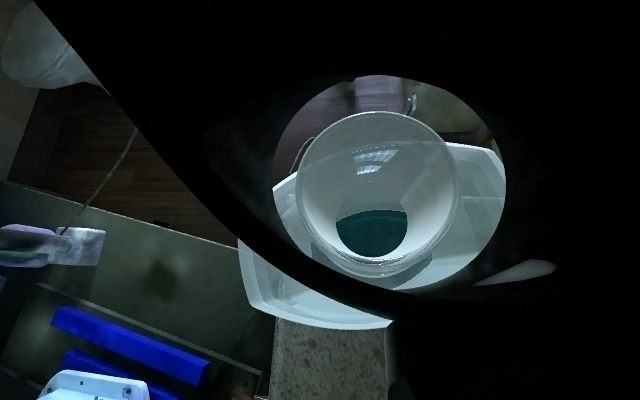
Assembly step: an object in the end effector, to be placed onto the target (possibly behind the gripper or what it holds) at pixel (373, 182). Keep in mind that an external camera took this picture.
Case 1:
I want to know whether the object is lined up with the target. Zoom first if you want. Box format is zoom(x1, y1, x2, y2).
zoom(190, 10, 580, 400)
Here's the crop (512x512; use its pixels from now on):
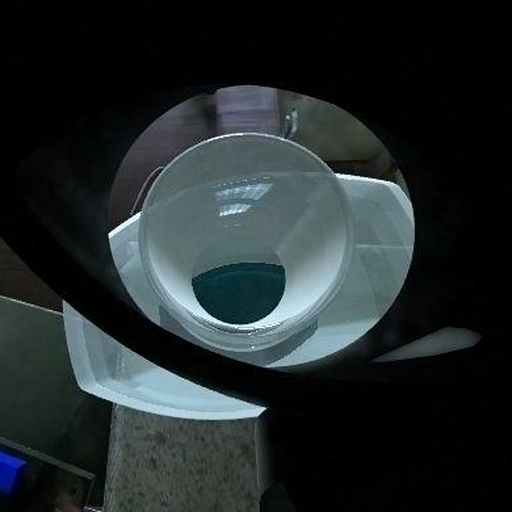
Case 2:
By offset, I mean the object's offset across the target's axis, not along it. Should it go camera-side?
No.
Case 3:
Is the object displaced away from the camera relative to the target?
No
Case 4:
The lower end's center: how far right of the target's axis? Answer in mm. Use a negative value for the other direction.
1
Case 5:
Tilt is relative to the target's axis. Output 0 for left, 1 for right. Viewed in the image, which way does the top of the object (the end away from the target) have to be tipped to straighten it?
0
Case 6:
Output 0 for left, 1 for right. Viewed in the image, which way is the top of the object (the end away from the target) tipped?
1
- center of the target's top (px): (241, 226)
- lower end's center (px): (252, 211)
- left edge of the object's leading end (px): (103, 196)
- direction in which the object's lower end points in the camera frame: [0.10, 0.26, 0.96]
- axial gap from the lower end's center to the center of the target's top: 9 mm
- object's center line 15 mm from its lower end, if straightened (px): (261, 153)
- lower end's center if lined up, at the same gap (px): (242, 204)
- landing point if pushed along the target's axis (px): (250, 232)
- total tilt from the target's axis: 4.2 degrees
